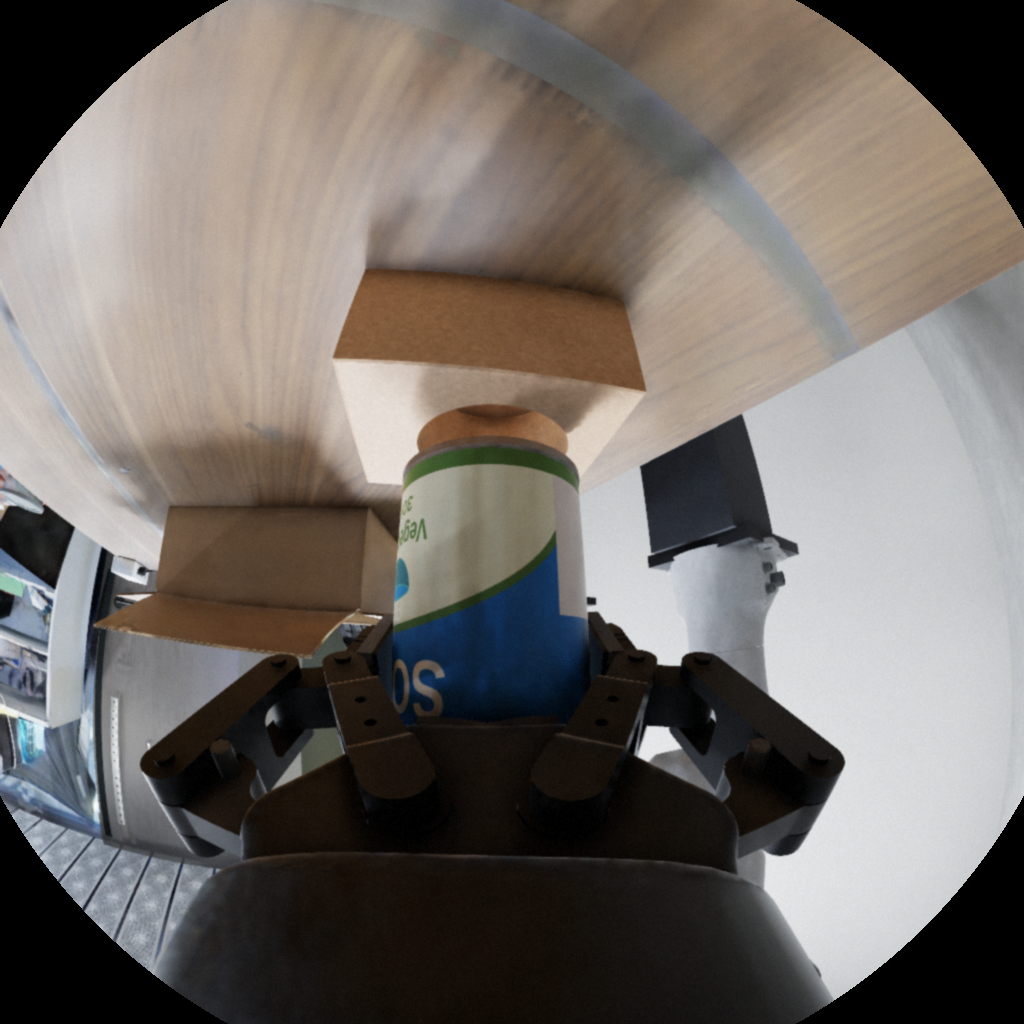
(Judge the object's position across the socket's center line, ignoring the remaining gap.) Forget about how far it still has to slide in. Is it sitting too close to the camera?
Yes
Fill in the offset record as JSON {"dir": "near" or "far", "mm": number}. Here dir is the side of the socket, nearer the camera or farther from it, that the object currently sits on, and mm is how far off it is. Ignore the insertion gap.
{"dir": "near", "mm": 18.2}
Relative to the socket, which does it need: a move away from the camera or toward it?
away
